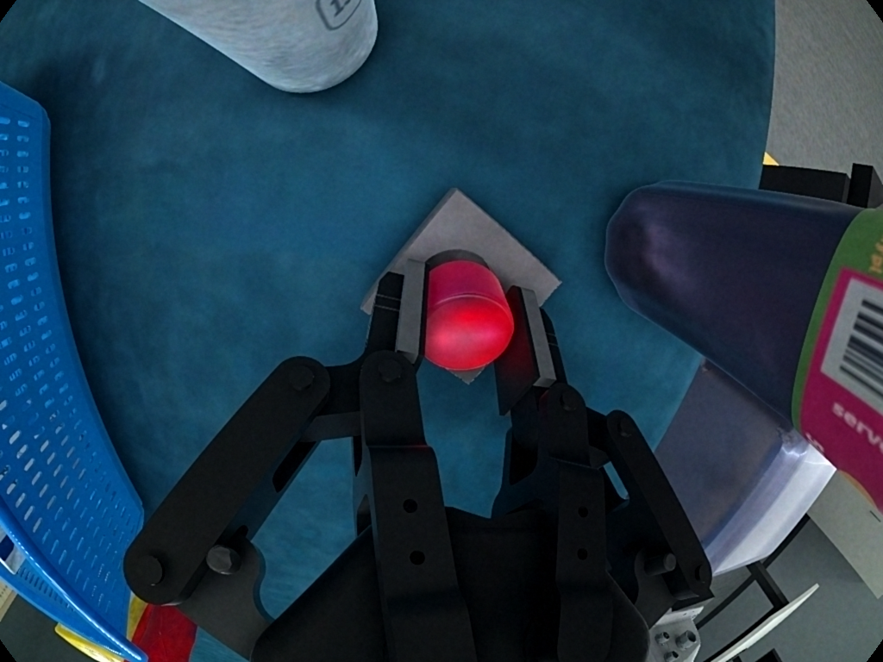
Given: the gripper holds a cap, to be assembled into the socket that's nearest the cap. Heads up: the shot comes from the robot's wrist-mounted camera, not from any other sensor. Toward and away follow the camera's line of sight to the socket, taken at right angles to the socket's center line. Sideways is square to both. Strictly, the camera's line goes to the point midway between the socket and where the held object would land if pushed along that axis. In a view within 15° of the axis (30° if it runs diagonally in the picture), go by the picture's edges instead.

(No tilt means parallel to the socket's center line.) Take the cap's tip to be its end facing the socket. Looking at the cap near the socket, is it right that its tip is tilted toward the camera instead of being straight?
Yes
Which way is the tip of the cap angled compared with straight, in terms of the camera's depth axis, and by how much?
Toward the camera, 14°
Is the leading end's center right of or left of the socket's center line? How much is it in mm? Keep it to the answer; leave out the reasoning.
left, 0.1 mm
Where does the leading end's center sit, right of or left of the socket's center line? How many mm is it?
left, 0.1 mm
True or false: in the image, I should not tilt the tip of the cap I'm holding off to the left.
False
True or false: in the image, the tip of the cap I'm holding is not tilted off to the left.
True
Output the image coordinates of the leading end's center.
(458, 300)
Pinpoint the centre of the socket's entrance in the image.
(455, 292)
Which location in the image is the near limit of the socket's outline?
(437, 253)
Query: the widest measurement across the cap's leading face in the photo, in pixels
88 px
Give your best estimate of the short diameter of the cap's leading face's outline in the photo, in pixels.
74 px
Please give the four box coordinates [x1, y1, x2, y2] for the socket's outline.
[411, 249, 498, 333]
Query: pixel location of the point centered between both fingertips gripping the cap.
(463, 307)
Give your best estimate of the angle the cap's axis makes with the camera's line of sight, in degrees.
33 degrees
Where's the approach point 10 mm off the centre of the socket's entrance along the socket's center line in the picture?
(459, 301)
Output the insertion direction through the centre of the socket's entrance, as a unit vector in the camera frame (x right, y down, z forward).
[-0.09, -0.37, 0.92]
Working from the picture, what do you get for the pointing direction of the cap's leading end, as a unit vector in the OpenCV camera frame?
[-0.07, -0.61, 0.79]
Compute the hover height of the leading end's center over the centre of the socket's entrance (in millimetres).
9.6 mm
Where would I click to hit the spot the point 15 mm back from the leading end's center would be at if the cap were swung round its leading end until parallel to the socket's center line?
(465, 315)
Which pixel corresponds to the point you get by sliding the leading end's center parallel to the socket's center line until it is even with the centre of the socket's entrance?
(455, 292)
